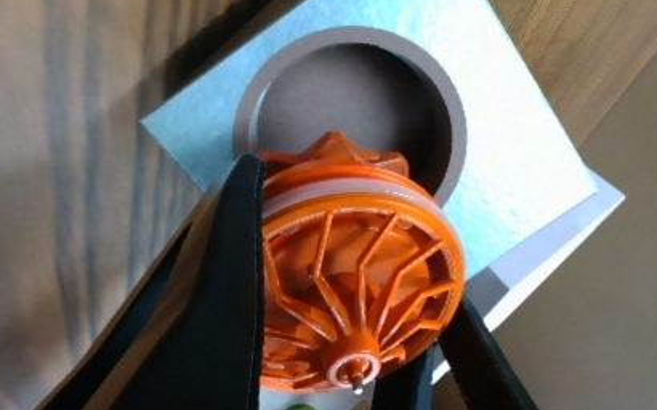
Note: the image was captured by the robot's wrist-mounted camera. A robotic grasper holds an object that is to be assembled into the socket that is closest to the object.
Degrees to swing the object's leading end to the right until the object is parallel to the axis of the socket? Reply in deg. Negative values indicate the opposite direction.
+5

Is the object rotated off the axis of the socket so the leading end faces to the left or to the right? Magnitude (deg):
left, 5°
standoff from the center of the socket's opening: 14 mm

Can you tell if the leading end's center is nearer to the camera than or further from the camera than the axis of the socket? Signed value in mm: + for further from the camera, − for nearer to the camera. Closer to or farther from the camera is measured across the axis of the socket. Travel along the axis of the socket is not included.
+14
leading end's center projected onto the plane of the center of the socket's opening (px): x=322, y=200

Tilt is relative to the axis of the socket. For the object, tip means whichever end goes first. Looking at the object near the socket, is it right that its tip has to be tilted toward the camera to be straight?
No
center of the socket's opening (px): x=352, y=146

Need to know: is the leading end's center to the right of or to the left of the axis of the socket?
left

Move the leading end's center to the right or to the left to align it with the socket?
right
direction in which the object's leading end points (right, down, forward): [-0.19, -0.40, 0.90]
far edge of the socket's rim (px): x=366, y=238
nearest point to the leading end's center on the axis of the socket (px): x=357, y=163
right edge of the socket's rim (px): x=452, y=130
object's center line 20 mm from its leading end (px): x=337, y=291
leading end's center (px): x=323, y=224
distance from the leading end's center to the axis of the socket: 18 mm
